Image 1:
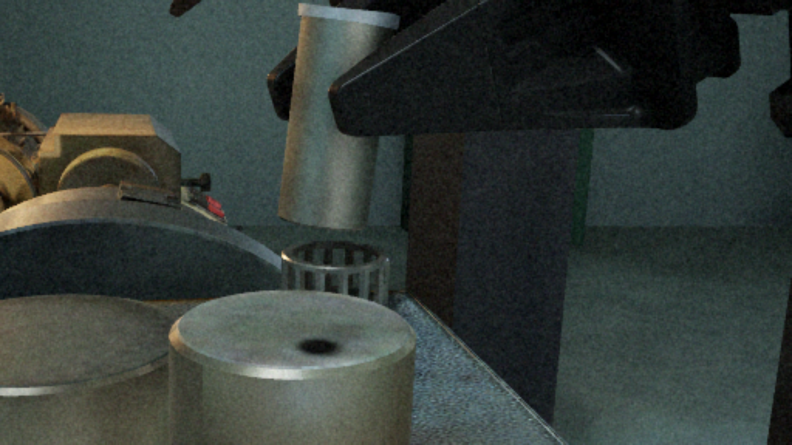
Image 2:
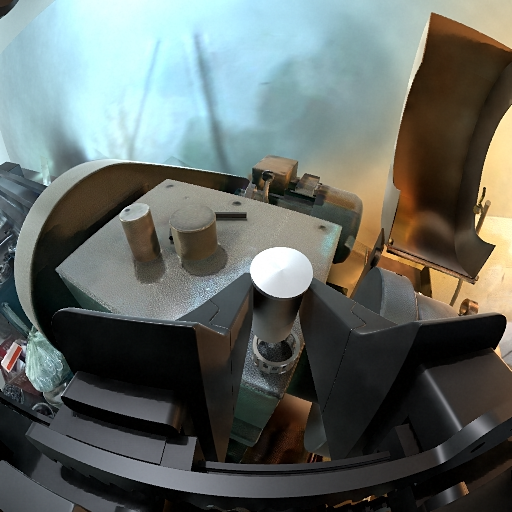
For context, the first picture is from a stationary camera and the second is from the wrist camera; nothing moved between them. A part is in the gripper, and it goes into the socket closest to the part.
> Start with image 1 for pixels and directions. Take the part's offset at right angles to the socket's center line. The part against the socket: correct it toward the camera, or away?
away

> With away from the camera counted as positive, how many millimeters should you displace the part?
6.3 mm

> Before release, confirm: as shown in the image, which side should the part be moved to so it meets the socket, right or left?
Right

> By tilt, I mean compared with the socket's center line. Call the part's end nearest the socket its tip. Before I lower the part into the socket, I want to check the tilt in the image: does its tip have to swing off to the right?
Yes

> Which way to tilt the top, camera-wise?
Toward the camera.

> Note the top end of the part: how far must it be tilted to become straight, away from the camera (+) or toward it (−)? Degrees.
-3°

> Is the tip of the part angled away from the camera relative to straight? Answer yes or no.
no
